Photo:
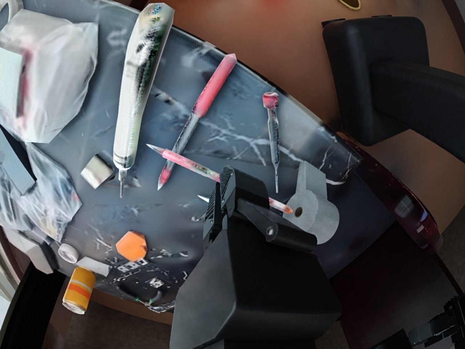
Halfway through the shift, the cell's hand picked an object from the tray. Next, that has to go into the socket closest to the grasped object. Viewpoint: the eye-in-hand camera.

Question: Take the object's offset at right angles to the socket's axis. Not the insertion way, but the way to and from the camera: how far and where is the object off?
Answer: 3.4 mm too far from the camera

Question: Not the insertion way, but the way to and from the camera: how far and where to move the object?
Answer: 3.4 mm closer to the camera

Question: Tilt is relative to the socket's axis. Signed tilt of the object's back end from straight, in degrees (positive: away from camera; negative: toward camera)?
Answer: +10°
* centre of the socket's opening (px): (298,212)
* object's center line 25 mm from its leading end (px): (272,202)
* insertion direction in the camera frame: [0.85, 0.41, 0.34]
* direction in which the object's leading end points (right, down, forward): [0.89, 0.42, 0.17]
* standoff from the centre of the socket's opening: 6.2 mm
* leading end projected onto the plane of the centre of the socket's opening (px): (295,213)
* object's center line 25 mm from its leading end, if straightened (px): (274,203)
